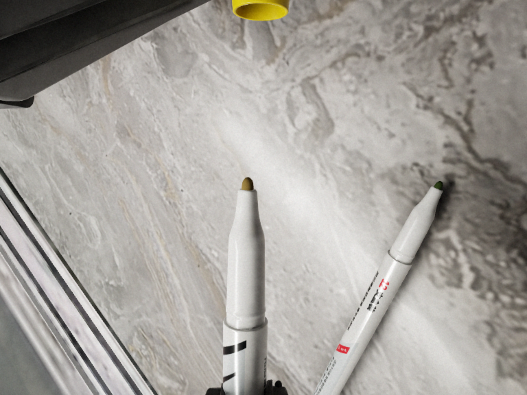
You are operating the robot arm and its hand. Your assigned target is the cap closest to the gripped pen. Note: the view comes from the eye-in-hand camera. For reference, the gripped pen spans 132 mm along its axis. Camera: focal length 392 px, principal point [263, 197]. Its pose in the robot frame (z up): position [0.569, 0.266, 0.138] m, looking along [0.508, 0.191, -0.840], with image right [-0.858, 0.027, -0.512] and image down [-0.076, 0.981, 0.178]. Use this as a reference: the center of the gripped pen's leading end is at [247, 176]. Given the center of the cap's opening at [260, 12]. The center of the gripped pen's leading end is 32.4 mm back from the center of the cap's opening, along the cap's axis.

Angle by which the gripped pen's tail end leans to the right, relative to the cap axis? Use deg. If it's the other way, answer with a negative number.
-1
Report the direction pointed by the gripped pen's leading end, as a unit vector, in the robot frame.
[-0.02, -1.00, -0.06]
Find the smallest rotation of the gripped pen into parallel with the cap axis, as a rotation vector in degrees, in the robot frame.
[1, 0, 1]
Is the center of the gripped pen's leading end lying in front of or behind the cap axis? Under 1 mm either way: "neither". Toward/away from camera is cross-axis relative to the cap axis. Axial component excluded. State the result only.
behind
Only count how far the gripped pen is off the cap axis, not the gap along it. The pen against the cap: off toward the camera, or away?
away
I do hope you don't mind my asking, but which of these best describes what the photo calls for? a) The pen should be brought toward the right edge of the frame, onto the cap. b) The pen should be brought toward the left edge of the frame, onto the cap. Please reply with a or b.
a
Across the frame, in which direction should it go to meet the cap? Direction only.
right
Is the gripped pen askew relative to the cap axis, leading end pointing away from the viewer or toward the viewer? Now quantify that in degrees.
1° toward
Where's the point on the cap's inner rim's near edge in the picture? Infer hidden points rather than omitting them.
[261, 3]
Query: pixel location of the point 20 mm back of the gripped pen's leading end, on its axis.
[246, 267]
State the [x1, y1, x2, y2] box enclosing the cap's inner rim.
[236, 3, 284, 20]
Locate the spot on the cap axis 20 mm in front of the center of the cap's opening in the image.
[259, 116]
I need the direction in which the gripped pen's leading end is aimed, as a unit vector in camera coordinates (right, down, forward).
[0.02, -0.99, -0.15]
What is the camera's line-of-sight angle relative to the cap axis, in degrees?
72
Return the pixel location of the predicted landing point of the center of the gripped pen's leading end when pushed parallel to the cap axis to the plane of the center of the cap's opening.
[248, 16]
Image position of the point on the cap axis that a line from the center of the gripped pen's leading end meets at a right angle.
[259, 177]
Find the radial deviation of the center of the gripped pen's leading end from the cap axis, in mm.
3.5
